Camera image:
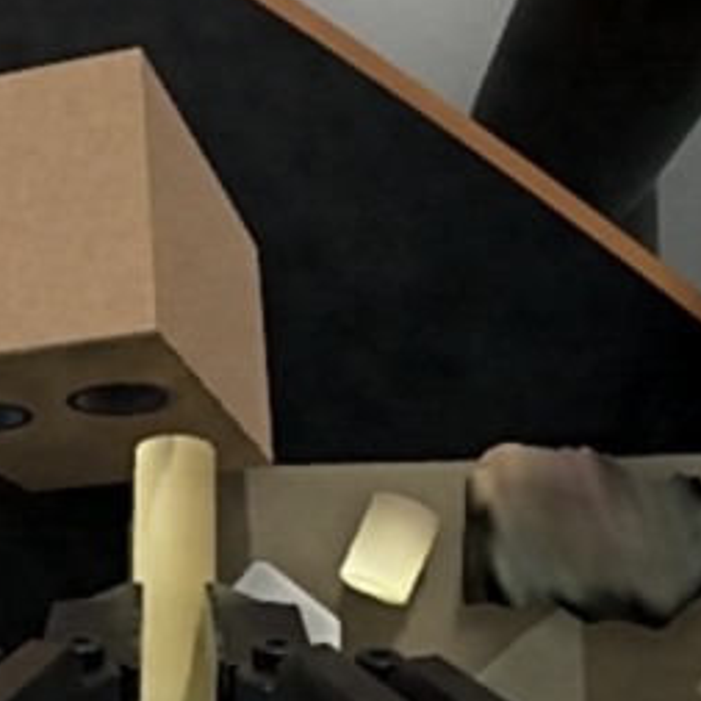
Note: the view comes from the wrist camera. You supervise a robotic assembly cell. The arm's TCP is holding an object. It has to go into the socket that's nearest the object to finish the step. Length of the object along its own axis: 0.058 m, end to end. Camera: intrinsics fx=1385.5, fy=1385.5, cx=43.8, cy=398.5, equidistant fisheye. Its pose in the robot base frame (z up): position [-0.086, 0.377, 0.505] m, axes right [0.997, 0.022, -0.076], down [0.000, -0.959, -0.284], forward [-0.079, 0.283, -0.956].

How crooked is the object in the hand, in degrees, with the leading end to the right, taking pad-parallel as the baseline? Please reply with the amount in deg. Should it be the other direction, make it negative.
0
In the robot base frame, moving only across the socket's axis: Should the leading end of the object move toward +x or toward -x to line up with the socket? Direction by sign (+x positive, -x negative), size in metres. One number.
-0.0089
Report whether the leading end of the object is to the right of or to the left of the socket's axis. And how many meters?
Right, 0.0089 m
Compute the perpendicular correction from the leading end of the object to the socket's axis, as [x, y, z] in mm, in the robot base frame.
[-8.9, -0.4, 0.4]
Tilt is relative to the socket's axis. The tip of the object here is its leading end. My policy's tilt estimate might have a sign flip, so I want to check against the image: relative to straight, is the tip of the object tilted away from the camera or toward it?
The tip is tilted away from the camera.
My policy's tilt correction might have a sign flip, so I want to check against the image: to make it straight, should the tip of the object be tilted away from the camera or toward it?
The tip should be tilted toward the camera.
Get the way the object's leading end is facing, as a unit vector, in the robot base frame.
[0.01, 0.99, -0.13]
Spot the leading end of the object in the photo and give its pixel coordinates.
(175, 450)
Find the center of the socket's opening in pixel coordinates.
(122, 399)
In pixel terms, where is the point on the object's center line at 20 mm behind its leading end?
(174, 557)
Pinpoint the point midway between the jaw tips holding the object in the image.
(173, 595)
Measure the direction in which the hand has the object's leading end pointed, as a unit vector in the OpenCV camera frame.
[0.04, -0.91, 0.40]
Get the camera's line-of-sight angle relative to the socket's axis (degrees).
73 degrees
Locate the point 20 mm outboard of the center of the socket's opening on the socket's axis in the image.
(127, 508)
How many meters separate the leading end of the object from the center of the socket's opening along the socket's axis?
0.0096 m
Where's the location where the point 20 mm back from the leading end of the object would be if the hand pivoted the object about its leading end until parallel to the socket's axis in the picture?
(180, 561)
